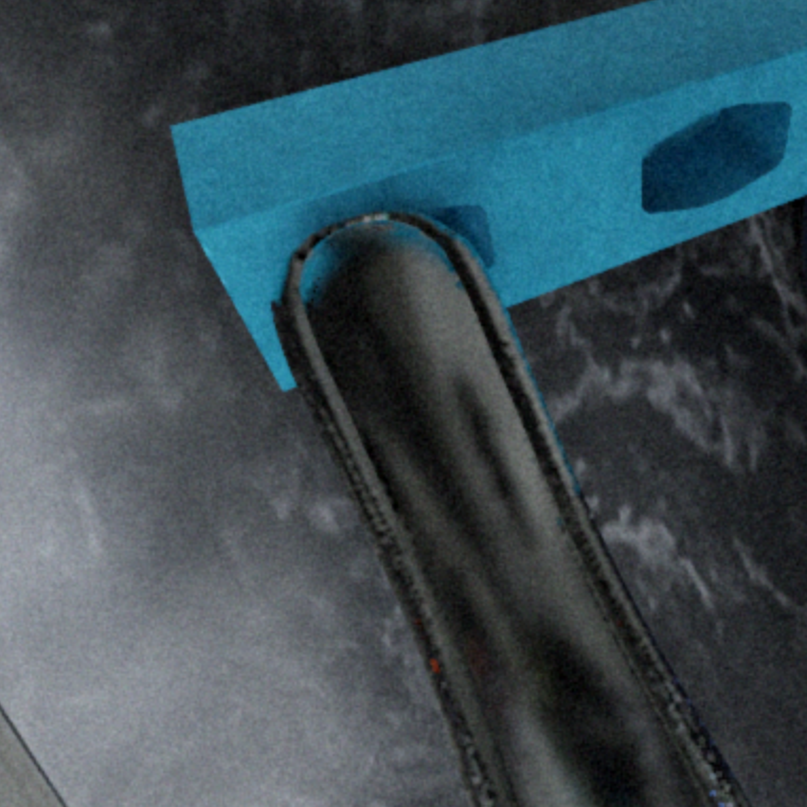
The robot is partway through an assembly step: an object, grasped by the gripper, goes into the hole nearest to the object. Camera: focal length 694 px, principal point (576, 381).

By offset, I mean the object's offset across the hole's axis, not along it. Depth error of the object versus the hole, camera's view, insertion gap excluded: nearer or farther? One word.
nearer
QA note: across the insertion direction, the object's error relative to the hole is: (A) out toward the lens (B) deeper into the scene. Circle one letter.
A
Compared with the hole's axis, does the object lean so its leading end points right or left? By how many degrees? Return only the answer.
1 degree right
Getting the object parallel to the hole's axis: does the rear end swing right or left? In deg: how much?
1 degree right
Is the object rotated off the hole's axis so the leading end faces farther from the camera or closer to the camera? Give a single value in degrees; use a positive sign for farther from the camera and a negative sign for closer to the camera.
12
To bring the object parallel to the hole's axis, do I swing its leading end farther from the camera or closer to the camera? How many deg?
12 degrees closer
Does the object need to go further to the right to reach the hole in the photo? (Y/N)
Y
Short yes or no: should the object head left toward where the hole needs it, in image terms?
No
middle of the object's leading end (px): (358, 241)
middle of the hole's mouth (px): (398, 268)
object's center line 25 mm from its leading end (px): (399, 334)
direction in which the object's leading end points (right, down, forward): [-0.39, -0.49, 0.78]
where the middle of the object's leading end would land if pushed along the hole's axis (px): (352, 230)
